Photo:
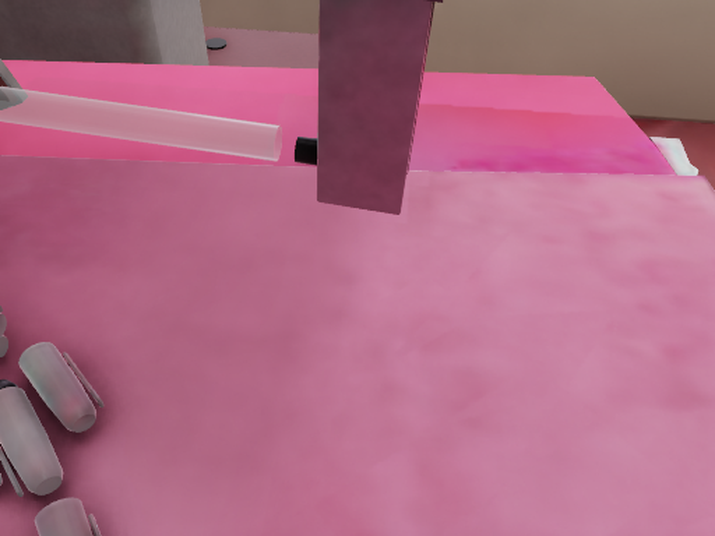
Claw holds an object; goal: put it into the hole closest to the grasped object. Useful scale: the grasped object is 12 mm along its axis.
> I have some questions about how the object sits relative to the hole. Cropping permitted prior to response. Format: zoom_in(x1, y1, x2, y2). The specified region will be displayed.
zoom_in(210, 90, 350, 230)
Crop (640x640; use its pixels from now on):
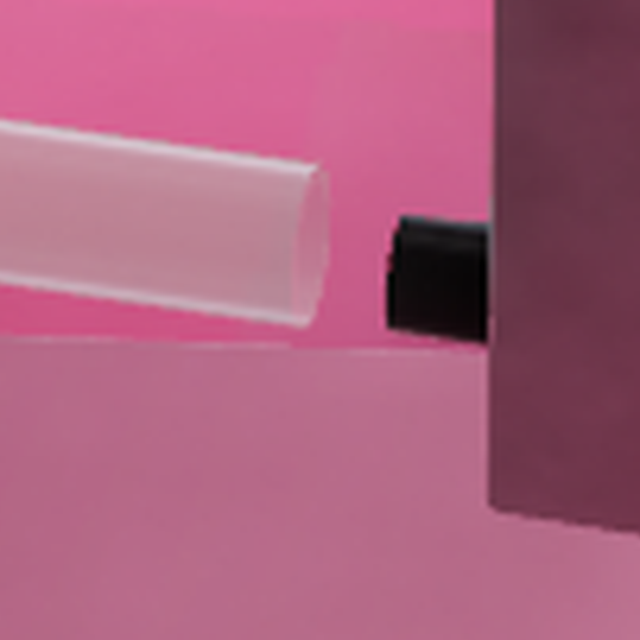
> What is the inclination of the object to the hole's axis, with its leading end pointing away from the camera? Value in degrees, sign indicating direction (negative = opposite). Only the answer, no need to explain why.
0
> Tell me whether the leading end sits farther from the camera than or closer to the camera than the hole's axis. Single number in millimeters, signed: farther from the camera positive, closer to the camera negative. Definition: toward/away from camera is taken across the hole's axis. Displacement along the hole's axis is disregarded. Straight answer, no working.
1
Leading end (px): (398, 273)
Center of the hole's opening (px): (311, 246)
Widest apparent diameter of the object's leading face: 119 px
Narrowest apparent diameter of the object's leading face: 22 px
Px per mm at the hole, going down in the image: 17.2
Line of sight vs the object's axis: 79°
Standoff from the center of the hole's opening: 5 mm
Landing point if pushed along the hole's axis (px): (315, 261)
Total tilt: 1°
